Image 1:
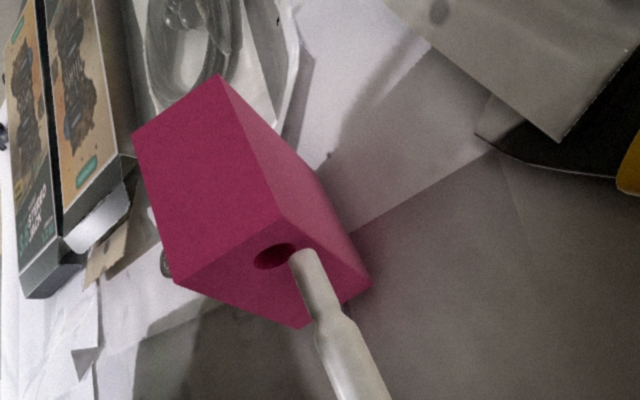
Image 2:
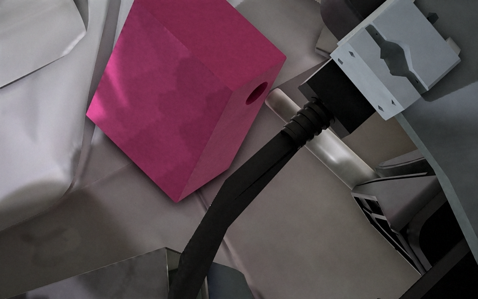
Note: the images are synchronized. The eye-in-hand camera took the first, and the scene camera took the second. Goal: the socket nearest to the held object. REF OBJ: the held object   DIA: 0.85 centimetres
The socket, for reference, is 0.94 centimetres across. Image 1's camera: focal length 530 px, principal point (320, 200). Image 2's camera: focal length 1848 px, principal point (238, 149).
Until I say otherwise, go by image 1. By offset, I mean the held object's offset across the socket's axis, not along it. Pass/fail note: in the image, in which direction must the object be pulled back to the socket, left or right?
Left

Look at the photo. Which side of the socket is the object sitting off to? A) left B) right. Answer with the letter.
B

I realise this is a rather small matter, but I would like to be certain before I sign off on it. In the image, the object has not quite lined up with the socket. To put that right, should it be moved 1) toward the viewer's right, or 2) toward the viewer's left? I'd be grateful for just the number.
2
